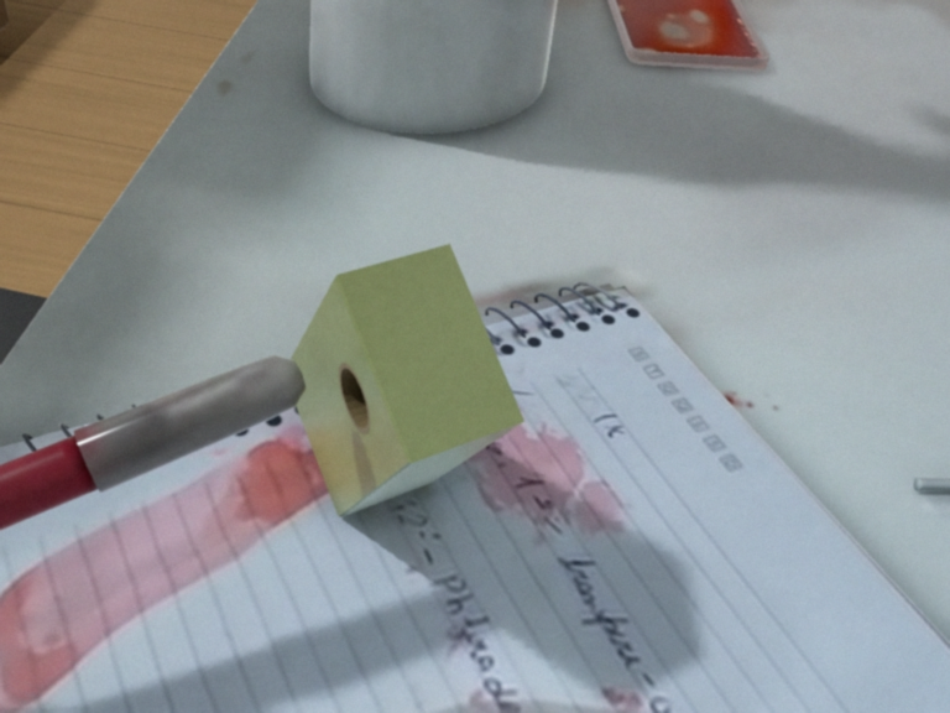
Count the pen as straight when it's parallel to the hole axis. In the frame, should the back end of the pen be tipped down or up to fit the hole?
up
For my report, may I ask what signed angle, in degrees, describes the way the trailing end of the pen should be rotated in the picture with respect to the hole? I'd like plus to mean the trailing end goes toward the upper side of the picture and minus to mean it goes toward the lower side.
+4.9°
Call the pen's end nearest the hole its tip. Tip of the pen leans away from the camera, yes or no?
No
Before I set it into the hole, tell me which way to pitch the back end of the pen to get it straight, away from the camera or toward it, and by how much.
Toward the camera by 6.6°
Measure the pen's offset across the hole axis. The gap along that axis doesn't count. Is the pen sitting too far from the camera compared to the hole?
Yes
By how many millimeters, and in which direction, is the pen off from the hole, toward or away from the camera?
1.5 mm away from the camera
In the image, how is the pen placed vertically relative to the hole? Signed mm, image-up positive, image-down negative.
+7.6 mm
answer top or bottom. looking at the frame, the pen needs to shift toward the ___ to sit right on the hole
bottom
